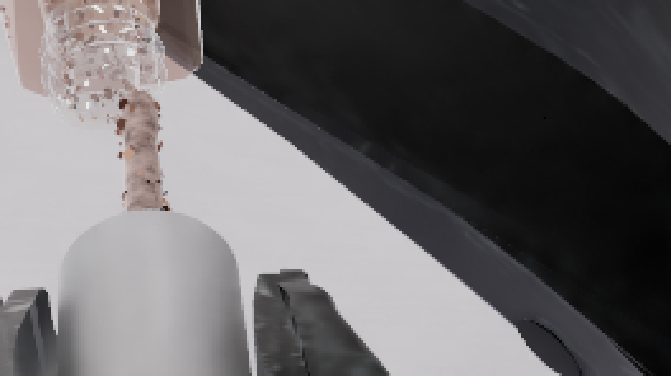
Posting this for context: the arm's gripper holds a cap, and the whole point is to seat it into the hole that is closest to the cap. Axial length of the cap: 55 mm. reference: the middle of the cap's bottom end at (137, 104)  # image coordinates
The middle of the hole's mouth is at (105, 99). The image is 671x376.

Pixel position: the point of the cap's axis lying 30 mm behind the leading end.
(150, 325)
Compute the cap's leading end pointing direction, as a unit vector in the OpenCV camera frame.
[-0.03, -0.52, 0.85]
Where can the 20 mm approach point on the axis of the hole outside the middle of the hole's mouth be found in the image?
(115, 276)
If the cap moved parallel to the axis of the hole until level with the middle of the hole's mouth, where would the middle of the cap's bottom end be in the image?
(135, 80)
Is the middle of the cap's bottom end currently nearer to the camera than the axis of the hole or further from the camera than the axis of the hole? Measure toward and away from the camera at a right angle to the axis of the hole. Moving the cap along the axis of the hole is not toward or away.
Nearer
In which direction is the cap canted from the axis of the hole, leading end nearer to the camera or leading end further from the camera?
Further
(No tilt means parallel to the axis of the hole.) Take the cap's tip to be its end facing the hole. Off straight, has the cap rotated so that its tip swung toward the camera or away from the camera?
Away from the camera
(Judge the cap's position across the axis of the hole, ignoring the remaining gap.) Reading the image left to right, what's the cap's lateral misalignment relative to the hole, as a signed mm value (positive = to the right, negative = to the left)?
+3.0 mm
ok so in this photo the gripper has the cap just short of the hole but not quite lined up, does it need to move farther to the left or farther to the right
farther to the left
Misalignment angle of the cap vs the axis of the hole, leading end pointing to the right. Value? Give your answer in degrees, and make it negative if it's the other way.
1
